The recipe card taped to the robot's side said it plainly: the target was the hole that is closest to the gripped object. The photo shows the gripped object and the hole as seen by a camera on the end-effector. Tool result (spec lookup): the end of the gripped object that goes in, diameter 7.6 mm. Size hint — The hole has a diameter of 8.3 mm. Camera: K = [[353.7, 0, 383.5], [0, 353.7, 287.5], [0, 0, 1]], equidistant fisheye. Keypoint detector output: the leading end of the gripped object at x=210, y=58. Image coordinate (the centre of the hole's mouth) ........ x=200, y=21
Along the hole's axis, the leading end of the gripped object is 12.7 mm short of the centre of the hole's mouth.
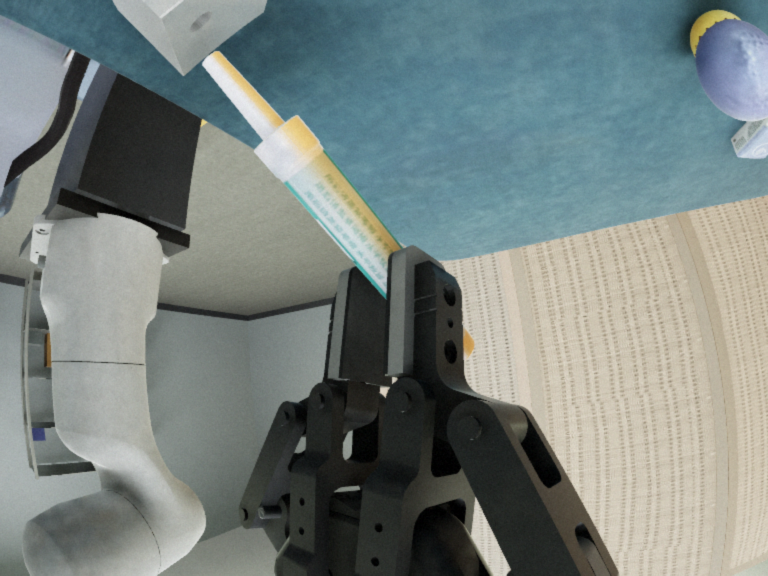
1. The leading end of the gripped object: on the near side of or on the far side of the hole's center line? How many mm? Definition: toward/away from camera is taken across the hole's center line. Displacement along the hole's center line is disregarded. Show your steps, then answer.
Leading end at x=210, y=58, hole at x=200, y=21
Gap along the axis ≈ 12.7 mm
Pushed straight in, it lands at x=183, y=31
Its miss has a component of 5.0 px to the near side
Scale that way ≈ 1.17 px/mm
Offset = 5.0 / 1.17 = 4.3 mm
Answer: near side, 4.3 mm
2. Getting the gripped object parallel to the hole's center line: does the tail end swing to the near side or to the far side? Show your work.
If it were straight, the gripped object would be seen about 73° from end-on
It's seen about 71° from end-on
Its tail end leans 73 - 71 = 2° to the near side, so its leading end points to the far side
Answer: far side
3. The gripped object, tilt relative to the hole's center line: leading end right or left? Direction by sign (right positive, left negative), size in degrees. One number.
3
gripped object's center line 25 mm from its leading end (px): x=264, y=119
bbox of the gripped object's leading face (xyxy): [202, 50, 219, 65]
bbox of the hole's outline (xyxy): [189, 11, 211, 32]
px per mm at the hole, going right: 3.5
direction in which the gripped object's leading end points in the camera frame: [-0.58, -0.67, -0.46]
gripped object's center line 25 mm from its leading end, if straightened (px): x=267, y=116
